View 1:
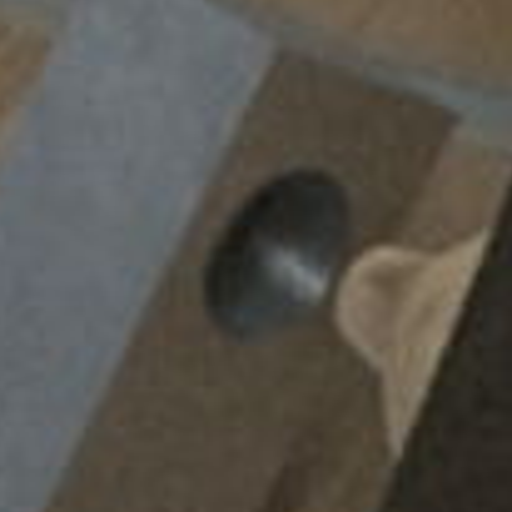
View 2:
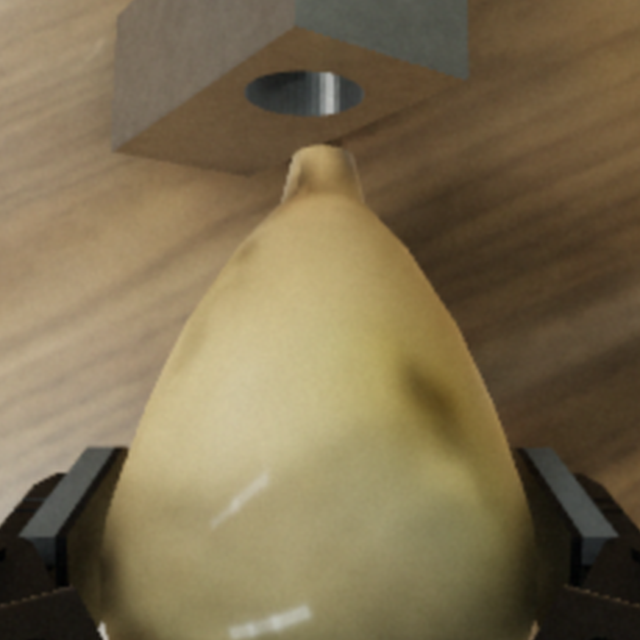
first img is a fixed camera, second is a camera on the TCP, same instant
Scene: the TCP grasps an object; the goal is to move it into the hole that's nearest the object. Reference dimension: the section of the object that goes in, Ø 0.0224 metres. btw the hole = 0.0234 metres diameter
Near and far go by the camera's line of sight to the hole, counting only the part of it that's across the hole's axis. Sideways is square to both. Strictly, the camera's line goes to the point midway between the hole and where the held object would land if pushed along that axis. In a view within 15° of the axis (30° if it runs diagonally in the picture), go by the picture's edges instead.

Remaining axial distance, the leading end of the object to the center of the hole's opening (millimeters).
12 mm

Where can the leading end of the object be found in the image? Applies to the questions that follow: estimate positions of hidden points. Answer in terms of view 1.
(369, 292)

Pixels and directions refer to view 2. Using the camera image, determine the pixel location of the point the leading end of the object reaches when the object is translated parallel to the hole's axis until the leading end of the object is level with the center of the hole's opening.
(324, 95)

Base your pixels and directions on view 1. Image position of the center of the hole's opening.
(279, 255)

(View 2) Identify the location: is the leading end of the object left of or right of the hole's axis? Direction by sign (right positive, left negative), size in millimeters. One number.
+4

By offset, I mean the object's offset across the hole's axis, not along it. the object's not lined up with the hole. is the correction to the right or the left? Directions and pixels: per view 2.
to the left

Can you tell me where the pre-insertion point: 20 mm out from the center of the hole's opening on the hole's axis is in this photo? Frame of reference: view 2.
(303, 194)

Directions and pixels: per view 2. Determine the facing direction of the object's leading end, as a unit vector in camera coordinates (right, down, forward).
[0.00, -0.95, 0.31]

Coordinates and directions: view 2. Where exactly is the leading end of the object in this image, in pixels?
(323, 155)

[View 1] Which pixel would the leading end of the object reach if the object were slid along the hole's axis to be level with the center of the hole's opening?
(303, 243)

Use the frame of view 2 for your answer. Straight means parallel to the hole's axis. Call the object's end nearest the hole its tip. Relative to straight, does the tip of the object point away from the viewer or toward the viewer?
away

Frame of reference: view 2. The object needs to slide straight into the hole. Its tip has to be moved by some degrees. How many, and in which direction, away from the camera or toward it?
9 degrees, toward the camera.

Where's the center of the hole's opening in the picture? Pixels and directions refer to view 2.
(304, 95)

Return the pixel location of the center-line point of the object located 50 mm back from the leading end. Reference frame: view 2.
(321, 415)

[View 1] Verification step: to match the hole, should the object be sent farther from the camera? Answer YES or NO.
NO

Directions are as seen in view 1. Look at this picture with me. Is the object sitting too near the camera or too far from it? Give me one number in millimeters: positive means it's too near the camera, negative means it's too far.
-2 mm
